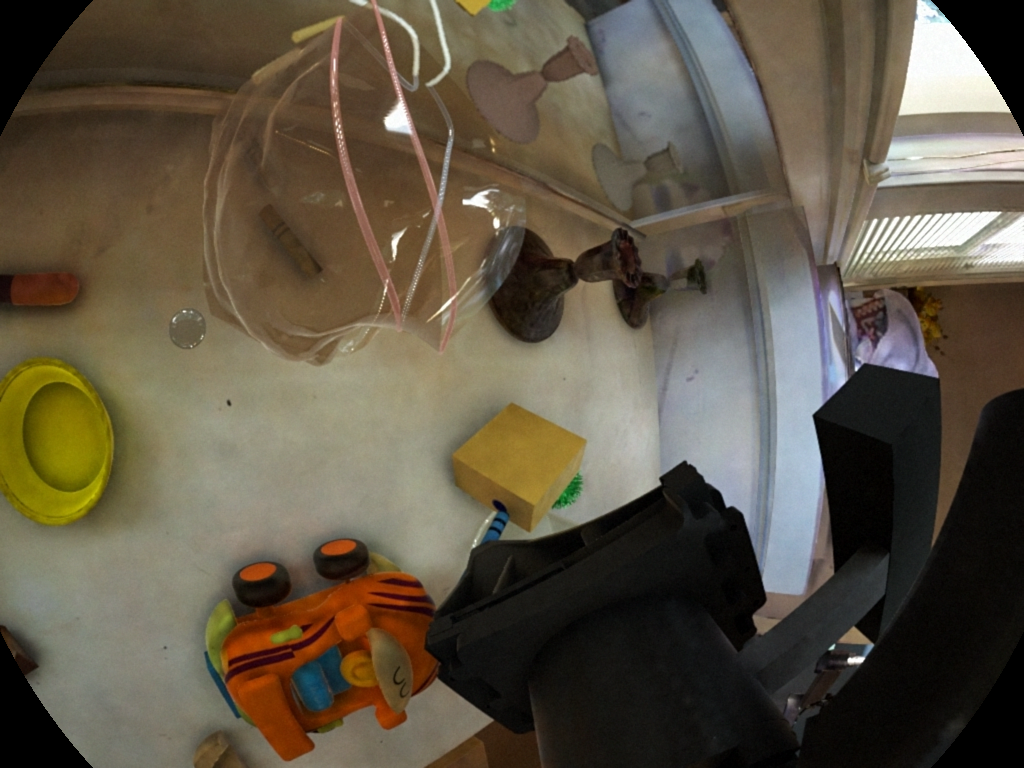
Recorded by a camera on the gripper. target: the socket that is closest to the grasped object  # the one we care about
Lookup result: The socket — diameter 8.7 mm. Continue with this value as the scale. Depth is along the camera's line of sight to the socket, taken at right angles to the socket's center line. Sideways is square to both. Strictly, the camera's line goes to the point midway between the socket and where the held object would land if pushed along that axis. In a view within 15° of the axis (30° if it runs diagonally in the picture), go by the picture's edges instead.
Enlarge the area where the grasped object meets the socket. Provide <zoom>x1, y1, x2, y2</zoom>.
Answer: <zoom>430, 470, 530, 570</zoom>
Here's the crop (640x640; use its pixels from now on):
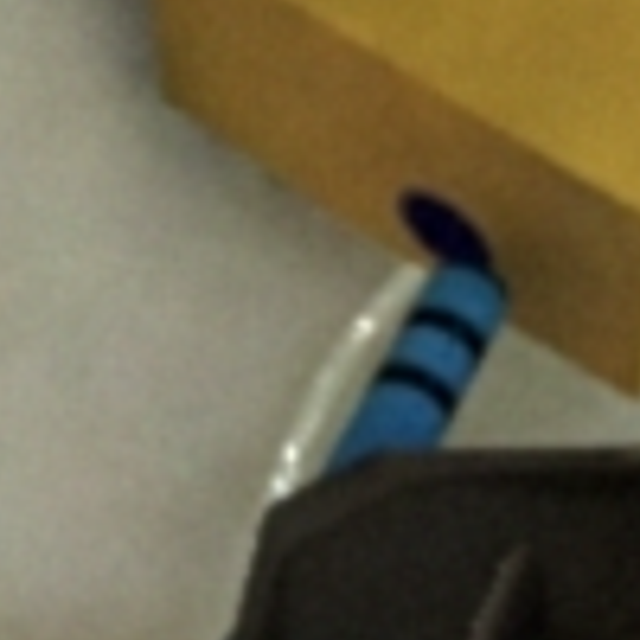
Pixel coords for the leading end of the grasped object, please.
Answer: (472, 284)
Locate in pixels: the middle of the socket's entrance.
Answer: (445, 232)
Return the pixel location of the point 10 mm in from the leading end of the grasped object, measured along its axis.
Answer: (432, 361)
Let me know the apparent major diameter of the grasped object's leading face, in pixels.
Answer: 82 px
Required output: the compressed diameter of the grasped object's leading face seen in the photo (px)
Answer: 51 px
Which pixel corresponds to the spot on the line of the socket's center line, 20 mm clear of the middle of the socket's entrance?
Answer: (308, 379)
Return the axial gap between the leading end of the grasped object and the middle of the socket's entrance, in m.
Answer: 0.0031 m
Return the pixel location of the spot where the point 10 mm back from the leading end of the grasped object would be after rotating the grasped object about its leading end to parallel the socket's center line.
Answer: (405, 359)
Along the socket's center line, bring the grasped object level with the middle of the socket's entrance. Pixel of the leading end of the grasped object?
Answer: (493, 262)
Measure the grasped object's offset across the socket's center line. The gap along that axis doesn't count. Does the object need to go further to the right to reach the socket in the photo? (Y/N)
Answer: N
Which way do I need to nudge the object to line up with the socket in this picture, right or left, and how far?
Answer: Left, 5.1 mm
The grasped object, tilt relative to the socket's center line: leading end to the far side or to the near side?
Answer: far side
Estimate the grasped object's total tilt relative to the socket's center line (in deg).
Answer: 17°
